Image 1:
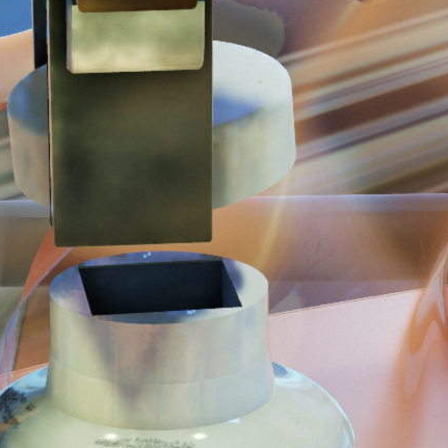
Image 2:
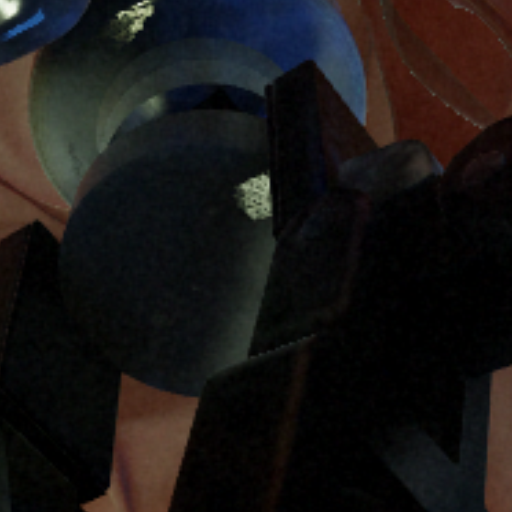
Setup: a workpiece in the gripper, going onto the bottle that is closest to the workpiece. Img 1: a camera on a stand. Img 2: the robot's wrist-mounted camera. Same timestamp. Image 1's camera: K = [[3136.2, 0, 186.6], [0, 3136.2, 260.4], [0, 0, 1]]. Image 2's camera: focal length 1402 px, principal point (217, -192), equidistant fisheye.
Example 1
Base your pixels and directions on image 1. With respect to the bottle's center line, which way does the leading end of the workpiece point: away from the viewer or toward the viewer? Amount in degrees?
Away, 5 degrees
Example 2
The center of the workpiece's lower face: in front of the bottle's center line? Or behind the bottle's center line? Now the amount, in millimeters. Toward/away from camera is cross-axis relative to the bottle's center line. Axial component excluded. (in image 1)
In front, 0.1 mm
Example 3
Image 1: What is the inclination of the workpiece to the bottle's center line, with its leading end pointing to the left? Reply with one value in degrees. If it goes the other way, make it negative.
-4
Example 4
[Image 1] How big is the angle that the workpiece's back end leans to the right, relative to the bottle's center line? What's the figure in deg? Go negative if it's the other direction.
-4
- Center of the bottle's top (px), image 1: (158, 286)
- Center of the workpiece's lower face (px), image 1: (155, 162)
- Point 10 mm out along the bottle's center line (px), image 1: (157, 219)
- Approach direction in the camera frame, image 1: [0.01, 0.95, 0.32]
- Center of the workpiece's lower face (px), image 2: (213, 238)
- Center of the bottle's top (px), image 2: (206, 177)
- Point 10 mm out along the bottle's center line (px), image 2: (210, 210)
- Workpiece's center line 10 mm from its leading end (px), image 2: (209, 276)
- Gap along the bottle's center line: 18.4 mm
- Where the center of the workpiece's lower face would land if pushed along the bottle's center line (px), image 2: (205, 176)
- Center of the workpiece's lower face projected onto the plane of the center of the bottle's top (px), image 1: (157, 286)
